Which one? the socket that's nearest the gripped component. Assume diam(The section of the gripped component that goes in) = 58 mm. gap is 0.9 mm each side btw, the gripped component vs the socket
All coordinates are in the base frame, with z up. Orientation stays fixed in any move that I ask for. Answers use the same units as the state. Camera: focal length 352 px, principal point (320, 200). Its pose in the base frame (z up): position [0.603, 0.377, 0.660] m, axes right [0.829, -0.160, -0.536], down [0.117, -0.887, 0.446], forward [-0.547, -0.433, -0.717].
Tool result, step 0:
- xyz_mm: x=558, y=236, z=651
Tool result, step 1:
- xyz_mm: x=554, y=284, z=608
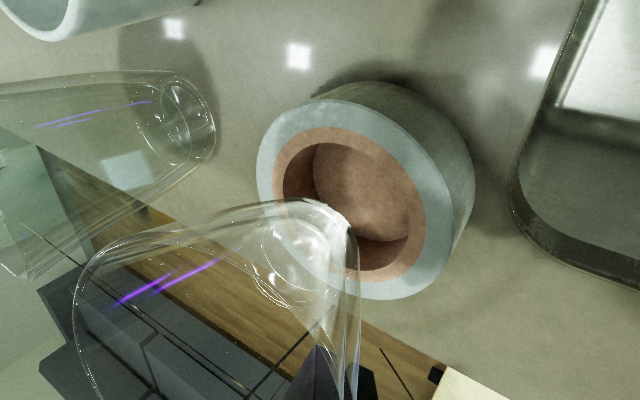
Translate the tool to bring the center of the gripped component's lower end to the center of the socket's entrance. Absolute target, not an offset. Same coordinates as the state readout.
x=566, y=297, z=597

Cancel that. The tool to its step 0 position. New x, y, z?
x=558, y=236, z=651
